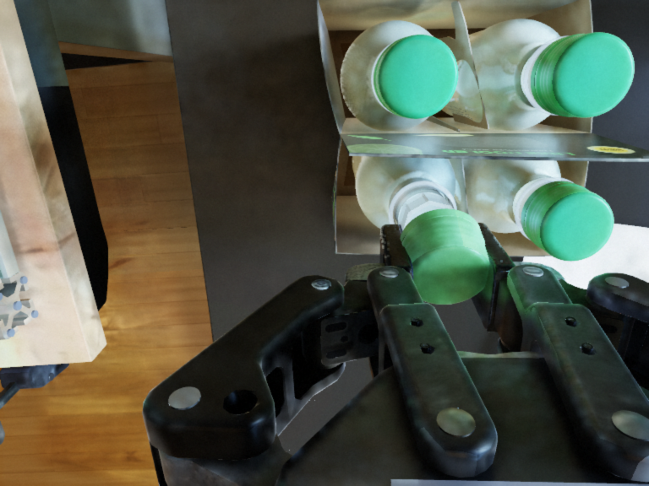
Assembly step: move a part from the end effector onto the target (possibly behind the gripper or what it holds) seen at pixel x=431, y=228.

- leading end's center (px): (439, 240)
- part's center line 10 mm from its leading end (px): (444, 261)
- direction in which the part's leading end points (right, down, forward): [0.03, -0.66, 0.75]
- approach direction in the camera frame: [0.03, -0.32, 0.95]
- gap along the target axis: 13.9 mm
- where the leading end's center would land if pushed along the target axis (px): (431, 227)
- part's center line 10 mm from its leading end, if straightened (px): (446, 250)
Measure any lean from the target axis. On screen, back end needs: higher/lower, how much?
Higher, 22°
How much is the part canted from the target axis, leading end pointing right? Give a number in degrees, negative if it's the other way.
+1
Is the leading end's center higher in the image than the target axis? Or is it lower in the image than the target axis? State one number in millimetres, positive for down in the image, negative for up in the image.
-0.5
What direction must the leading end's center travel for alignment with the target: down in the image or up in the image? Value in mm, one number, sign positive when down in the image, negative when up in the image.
+0.5
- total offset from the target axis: 0.5 mm
